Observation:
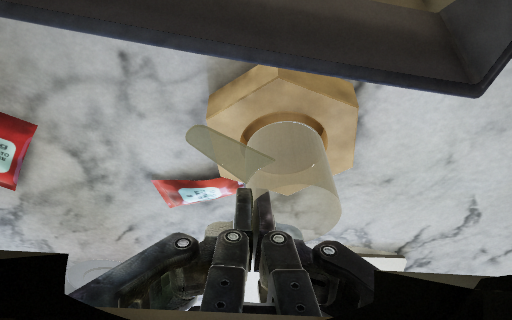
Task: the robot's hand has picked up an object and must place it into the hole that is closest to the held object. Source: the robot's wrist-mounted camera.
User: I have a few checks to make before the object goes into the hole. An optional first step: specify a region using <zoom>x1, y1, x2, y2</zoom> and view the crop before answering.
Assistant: <zoom>210, 70, 380, 240</zoom>
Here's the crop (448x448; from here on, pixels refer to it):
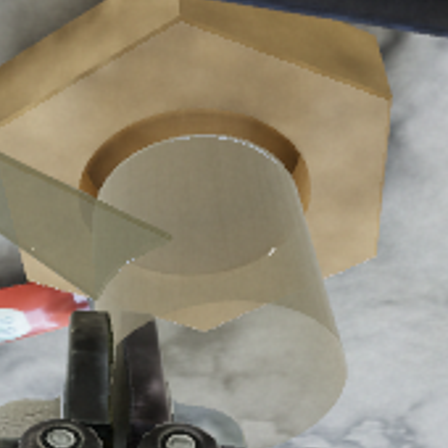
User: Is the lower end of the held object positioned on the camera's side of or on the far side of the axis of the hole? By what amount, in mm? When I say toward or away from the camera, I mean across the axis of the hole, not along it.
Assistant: 0.0 mm
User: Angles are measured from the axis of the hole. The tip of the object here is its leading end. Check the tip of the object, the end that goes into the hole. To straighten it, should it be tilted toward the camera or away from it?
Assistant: Toward the camera
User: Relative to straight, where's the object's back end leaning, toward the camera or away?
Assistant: It's leaning toward the camera.
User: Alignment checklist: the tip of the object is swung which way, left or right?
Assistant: left
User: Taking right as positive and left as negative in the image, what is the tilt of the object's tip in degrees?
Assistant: -3°
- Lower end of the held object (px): [194, 209]
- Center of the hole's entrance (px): [194, 198]
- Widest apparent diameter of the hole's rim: 232 px
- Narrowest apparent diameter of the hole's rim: 166 px
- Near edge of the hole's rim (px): [188, 108]
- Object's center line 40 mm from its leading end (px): [216, 354]
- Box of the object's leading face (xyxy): [94, 130, 295, 279]
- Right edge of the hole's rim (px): [311, 190]
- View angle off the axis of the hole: 44°
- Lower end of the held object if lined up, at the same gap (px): [194, 209]
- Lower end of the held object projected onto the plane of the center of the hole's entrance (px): [194, 198]
